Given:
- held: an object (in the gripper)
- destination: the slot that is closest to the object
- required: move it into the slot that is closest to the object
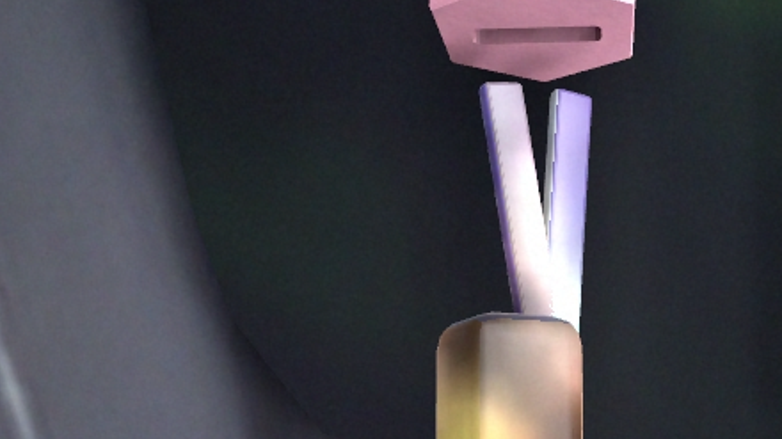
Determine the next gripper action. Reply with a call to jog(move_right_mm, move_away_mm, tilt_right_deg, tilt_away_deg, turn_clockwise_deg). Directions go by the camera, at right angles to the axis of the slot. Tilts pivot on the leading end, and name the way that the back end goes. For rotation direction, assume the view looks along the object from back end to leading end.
jog(-0.1, -0.4, 0, -1, -30)
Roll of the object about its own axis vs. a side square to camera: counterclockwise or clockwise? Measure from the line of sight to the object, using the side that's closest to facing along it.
clockwise
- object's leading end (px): (536, 86)
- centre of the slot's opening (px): (536, 35)
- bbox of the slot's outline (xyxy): [469, 25, 601, 44]
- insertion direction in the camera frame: [0.01, -0.99, 0.12]
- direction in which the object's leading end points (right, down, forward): [0.00, -0.99, 0.11]
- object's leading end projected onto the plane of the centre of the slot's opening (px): (537, 36)
